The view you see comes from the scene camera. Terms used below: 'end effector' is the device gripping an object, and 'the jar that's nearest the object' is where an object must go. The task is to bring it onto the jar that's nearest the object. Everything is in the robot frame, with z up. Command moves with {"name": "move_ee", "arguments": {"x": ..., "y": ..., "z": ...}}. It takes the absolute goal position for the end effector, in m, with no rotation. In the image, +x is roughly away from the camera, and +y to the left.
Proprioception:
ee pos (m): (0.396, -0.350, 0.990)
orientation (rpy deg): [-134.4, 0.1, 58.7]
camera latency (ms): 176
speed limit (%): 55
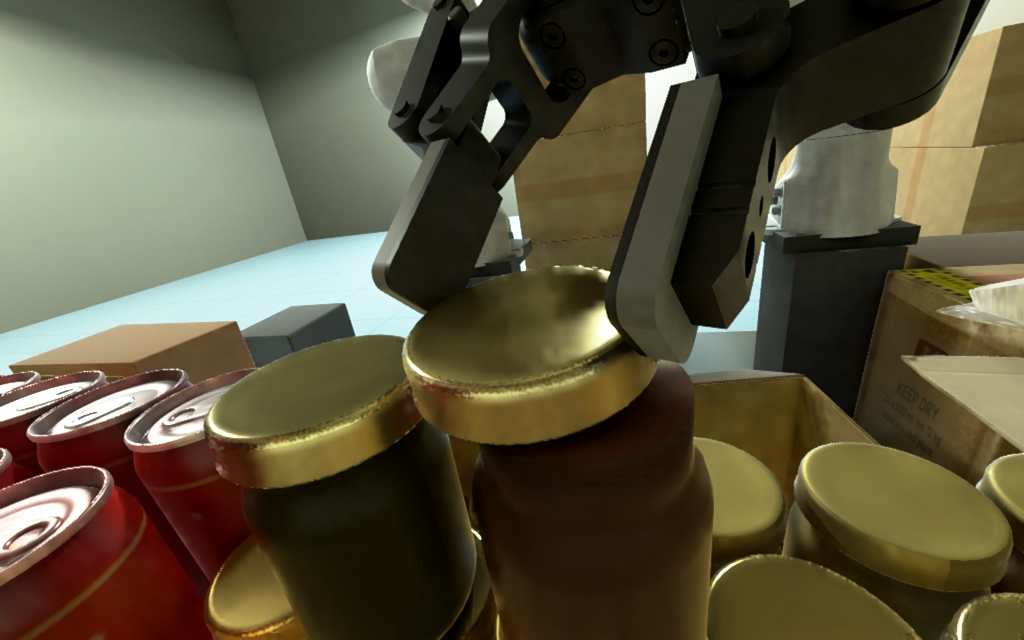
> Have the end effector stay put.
{"name": "move_ee", "arguments": {"x": 0.396, "y": -0.350, "z": 0.990}}
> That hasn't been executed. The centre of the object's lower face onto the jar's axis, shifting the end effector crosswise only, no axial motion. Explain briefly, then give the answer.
Now at (0.396, -0.350, 0.990)
Move by (-0.005, -0.009, 0.000)
x: 0.396 - 0.005 = 0.391
y: -0.350 - 0.009 = -0.359
z: 0.990 + 0.000 = 0.990
Answer: {"name": "move_ee", "arguments": {"x": 0.391, "y": -0.359, "z": 0.990}}
